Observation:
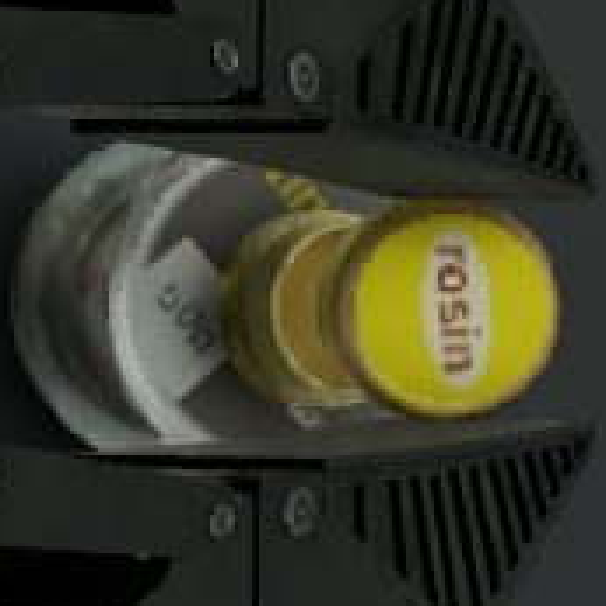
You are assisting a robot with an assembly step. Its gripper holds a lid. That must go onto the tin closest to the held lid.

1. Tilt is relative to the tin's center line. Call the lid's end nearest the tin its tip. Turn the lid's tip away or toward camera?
toward
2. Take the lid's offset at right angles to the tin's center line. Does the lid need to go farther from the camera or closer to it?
Farther from the camera, by 6.2 mm.
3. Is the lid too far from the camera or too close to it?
Too close to the camera, by 6.2 mm.
